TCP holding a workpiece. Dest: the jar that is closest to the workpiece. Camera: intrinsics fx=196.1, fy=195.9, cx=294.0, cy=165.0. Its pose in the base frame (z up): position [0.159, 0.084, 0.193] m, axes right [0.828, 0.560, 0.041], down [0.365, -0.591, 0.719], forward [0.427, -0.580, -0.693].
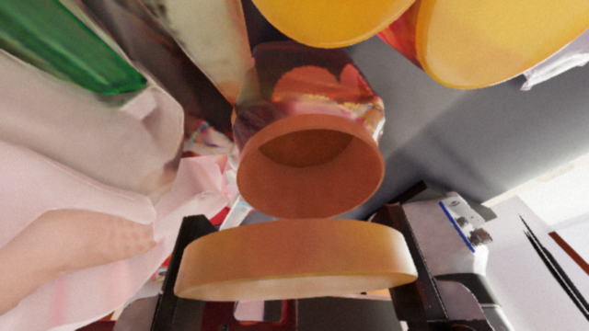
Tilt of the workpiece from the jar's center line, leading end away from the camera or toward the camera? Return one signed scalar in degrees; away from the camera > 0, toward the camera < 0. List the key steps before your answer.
If it were straight, the workpiece would be seen about 71° from end-on
It's seen about 78° from end-on
Its tail end leans 78 - 71 = 7° away from the camera, so its leading end points toward the camera
Answer: -7
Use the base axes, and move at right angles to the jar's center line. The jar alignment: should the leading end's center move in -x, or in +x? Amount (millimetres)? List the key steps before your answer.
Move right ≈ 9.1 mm, along [0.78, 0.62, 0.00]
Move away from the camera ≈ 0.3 mm, along [0.62, -0.78, 0.00]
x: 9.1 × 0.78 + 0.3 × 0.62 = 7.3 mm
Answer: +x, 7.3 mm
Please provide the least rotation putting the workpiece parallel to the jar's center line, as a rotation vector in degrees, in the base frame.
[-5, -5, 0]
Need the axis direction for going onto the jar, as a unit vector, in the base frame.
[0.00, 0.00, -1.00]
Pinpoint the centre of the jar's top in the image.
(310, 186)
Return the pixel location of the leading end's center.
(295, 257)
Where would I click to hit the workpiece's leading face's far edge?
(300, 273)
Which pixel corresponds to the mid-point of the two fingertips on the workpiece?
(293, 201)
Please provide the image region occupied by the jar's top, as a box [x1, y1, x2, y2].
[236, 125, 385, 221]
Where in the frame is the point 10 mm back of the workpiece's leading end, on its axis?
(297, 287)
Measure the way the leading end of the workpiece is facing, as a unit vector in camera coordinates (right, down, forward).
[-0.06, -0.80, 0.60]
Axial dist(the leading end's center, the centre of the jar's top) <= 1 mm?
No
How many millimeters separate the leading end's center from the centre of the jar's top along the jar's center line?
34.6 mm
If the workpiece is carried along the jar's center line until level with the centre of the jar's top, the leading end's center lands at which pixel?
(292, 187)
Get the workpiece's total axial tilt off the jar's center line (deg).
7°
